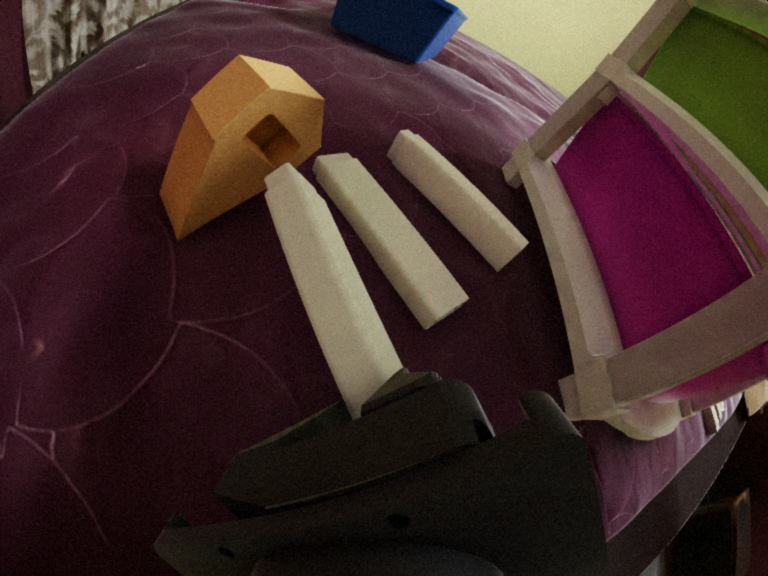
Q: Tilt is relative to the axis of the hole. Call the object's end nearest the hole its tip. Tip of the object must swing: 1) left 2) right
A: 1

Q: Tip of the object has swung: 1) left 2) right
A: 2

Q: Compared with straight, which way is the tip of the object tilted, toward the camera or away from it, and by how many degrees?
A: Away from the camera, 5°

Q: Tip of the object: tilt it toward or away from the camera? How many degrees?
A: Toward, 5°

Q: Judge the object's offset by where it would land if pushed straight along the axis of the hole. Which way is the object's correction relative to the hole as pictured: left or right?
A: Right

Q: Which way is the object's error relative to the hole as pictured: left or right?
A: Left

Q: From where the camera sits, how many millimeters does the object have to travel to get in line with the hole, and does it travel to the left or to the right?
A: 6.0 mm, to the right

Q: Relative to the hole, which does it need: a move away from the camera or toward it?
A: toward

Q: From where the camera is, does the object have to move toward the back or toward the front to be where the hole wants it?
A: front

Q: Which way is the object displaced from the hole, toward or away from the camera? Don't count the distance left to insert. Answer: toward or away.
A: away
